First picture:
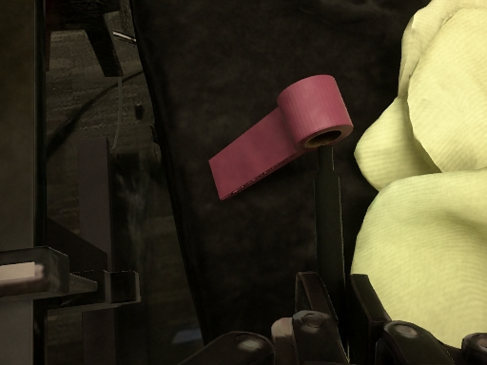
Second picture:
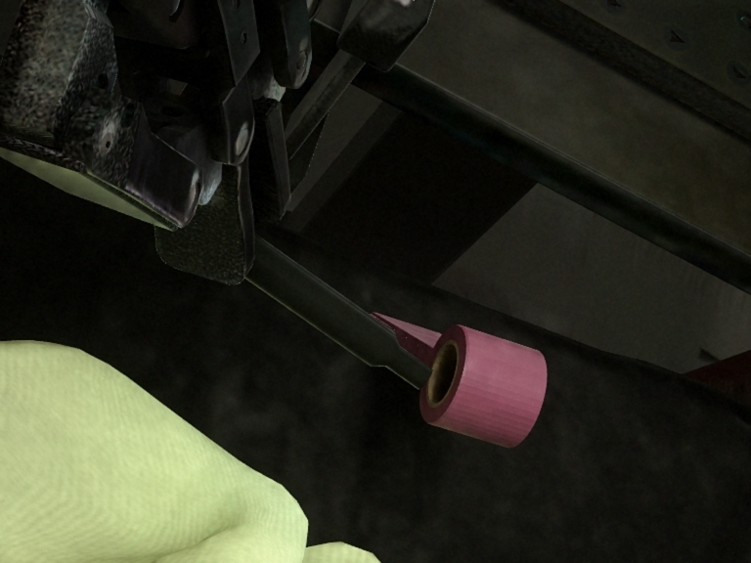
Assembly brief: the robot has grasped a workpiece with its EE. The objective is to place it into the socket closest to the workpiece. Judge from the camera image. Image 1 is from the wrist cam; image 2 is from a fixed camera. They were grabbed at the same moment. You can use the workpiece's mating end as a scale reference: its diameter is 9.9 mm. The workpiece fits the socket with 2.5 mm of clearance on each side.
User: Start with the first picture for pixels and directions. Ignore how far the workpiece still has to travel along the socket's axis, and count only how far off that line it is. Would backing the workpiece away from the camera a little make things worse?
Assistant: Yes
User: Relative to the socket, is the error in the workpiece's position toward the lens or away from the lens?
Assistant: Away from the lens
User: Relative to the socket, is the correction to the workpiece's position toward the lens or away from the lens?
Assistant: Toward the lens
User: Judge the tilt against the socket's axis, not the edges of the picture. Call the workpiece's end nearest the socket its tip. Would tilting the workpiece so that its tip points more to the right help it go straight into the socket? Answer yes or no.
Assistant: no
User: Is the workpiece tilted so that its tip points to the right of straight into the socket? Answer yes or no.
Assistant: yes
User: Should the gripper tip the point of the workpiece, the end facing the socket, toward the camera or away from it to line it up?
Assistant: Toward the camera
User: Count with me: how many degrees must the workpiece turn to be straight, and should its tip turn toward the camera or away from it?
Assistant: 9 degrees, toward the camera.
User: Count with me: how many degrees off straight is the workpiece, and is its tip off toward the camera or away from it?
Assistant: 9 degrees, away from the camera.
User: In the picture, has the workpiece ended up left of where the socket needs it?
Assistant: Yes
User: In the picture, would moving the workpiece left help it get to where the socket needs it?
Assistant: No
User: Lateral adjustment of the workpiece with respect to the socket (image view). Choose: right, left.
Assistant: Right
